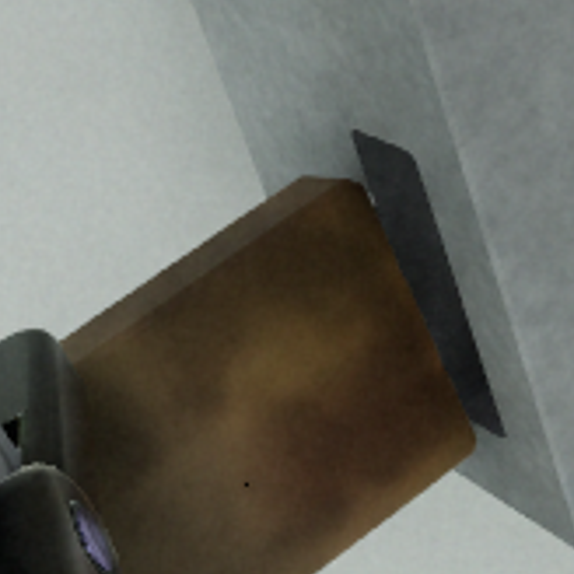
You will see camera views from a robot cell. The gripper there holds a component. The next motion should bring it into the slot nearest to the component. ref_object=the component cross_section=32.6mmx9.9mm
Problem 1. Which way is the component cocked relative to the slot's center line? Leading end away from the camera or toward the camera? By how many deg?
Away, 6°
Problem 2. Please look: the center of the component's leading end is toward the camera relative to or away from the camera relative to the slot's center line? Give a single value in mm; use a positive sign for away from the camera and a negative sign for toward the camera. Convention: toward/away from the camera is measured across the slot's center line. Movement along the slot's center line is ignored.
4
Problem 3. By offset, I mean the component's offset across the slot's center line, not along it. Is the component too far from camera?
Yes
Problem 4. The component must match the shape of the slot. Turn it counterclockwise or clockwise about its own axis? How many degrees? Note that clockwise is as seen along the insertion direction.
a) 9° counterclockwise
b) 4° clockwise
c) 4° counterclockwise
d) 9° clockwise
d
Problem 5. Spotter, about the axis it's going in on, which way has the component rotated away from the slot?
Counterclockwise
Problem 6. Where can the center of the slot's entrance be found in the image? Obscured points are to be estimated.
(430, 288)
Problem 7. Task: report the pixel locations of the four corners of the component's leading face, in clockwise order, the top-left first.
(306, 167), (363, 171), (487, 448), (428, 432)
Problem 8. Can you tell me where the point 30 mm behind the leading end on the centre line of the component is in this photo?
(167, 476)
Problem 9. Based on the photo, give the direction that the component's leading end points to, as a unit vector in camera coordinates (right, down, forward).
[0.79, -0.56, 0.24]
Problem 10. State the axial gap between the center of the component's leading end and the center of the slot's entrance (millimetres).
2 mm
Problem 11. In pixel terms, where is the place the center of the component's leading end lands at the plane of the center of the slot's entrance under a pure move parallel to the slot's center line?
(416, 298)
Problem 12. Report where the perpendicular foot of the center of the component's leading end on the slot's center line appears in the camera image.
(411, 299)
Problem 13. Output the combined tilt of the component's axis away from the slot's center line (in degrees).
7°
